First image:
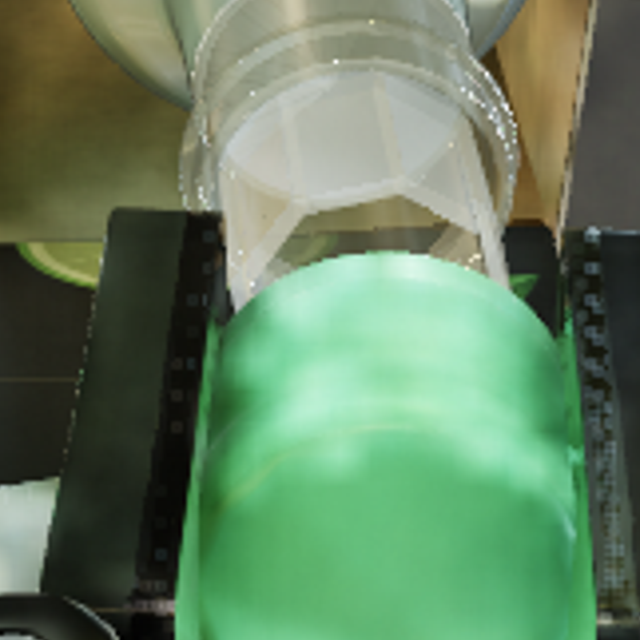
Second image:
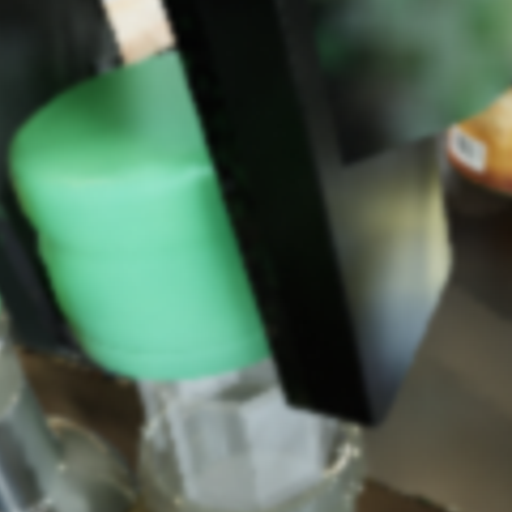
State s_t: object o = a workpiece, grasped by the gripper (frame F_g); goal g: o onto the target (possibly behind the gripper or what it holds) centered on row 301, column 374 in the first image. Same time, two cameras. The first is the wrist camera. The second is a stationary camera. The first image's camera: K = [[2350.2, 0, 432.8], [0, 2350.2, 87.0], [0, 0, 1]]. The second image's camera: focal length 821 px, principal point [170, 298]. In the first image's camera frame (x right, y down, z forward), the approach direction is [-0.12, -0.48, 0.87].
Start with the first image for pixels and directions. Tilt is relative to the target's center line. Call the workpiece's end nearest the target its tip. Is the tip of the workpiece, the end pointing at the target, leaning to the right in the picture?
Yes
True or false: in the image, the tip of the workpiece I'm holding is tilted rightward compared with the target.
True
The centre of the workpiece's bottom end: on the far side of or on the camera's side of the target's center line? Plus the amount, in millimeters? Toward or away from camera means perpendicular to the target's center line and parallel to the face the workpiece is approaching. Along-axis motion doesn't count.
3 mm to the far side
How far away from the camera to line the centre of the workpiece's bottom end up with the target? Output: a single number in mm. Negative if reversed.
-3
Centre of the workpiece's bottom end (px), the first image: [384, 409]
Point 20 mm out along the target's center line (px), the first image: [406, 481]
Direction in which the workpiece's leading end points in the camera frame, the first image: [-0.02, -0.47, 0.88]
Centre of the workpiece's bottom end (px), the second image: [204, 289]
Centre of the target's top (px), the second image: [230, 340]
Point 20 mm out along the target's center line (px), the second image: [203, 170]
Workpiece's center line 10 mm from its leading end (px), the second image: [178, 196]
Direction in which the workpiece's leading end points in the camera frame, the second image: [0.24, 0.79, 0.56]
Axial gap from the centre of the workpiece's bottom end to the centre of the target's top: 9 mm
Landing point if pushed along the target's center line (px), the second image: [216, 358]
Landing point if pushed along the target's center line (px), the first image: [371, 333]
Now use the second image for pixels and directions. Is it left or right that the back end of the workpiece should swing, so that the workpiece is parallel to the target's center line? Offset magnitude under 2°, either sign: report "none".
Right
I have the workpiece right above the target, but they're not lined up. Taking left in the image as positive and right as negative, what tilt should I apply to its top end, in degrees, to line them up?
-4°
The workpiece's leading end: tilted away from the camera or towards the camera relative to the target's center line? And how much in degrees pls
4° towards
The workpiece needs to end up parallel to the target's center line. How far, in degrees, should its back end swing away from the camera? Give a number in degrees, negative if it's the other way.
-4
